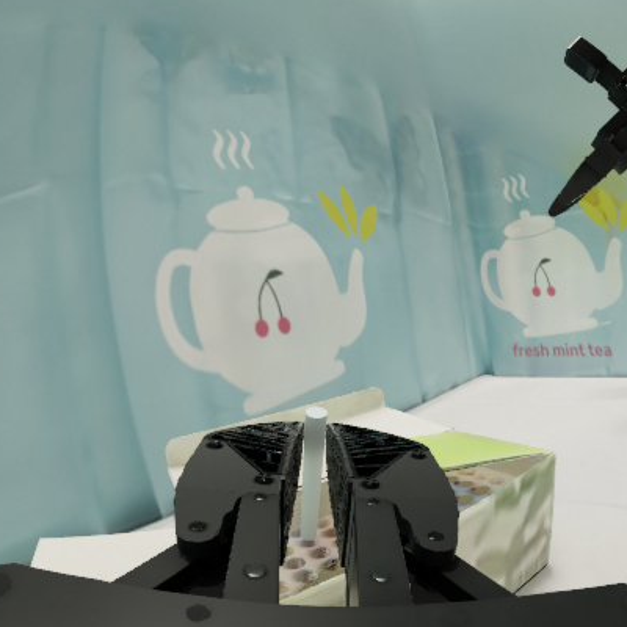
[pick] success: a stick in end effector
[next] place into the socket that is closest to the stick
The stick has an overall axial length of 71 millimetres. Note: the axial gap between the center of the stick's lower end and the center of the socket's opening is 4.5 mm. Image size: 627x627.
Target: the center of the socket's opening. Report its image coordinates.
(310, 542)

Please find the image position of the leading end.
(308, 535)

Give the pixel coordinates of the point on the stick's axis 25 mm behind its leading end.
(310, 498)

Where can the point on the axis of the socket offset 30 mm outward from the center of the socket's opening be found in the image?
(299, 488)

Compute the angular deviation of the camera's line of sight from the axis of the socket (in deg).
58

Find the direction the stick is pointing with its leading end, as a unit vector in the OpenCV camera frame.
[-0.07, 0.92, 0.39]

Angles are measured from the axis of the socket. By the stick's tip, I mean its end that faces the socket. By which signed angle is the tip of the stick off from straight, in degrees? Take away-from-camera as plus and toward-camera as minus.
+19°

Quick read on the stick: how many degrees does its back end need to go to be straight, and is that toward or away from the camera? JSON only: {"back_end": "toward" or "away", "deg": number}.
{"back_end": "away", "deg": 19}

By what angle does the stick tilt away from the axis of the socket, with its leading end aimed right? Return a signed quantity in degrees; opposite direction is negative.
-10

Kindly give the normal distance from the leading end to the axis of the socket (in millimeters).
0.3

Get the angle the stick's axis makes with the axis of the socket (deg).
21
